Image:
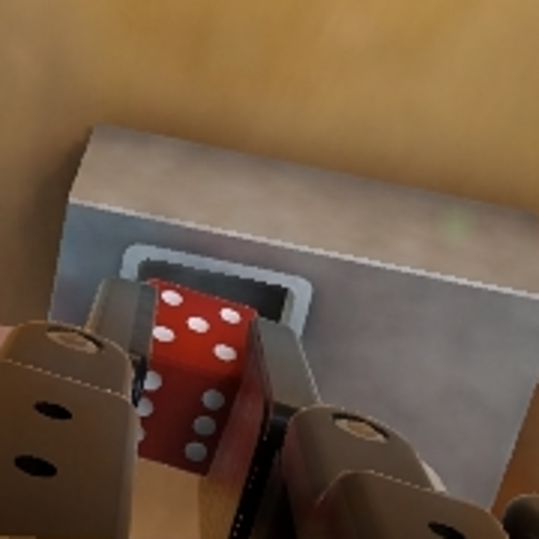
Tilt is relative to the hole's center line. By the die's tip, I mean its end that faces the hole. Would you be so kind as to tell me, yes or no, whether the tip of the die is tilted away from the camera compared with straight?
Yes
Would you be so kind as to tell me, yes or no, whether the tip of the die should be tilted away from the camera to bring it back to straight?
No
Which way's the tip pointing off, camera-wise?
Away from the camera.
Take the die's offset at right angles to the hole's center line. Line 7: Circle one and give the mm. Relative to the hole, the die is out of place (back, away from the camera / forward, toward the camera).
Forward, toward the camera, 2 mm
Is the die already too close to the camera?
Yes
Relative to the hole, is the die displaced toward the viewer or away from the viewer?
Toward the viewer
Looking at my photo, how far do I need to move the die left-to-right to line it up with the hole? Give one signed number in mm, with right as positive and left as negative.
+2 mm
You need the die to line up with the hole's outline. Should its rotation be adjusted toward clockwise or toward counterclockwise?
It should be adjusted toward counterclockwise.
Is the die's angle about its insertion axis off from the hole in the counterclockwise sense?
No.
